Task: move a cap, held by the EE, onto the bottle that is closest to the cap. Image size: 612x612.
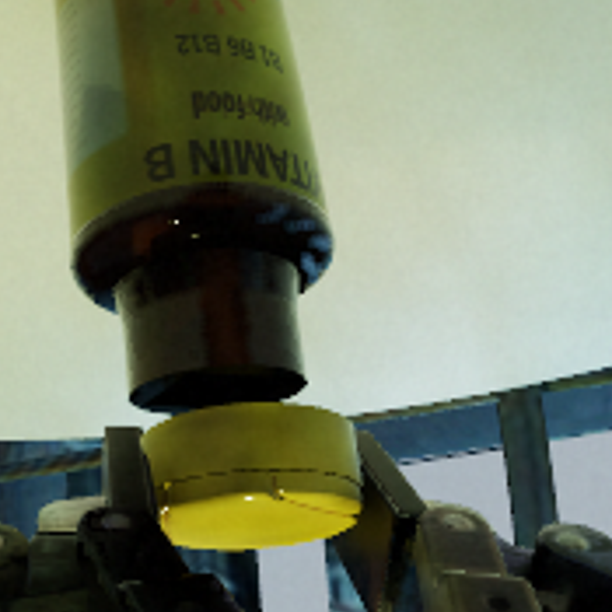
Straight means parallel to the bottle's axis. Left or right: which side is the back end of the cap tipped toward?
Left

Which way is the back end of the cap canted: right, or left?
It's canted left.

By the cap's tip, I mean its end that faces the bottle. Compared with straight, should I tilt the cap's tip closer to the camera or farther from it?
Closer to the camera.

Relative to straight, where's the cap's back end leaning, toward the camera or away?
It's leaning toward the camera.

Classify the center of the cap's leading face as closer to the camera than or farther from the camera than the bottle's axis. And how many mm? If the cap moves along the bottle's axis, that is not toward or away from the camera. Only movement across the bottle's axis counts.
Unclear from this view: somewhere between 0 mm and 10 mm farther. I'd look again from closer, or from another side.

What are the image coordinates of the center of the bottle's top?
(217, 392)

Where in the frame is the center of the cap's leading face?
(246, 439)

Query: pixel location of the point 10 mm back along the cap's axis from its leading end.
(250, 492)

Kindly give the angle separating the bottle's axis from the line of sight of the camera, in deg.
75

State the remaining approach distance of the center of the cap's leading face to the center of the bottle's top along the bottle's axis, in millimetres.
8 mm

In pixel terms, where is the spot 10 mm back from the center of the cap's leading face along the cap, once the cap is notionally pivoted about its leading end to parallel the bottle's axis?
(252, 493)

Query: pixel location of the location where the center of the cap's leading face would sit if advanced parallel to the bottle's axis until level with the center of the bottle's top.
(242, 398)
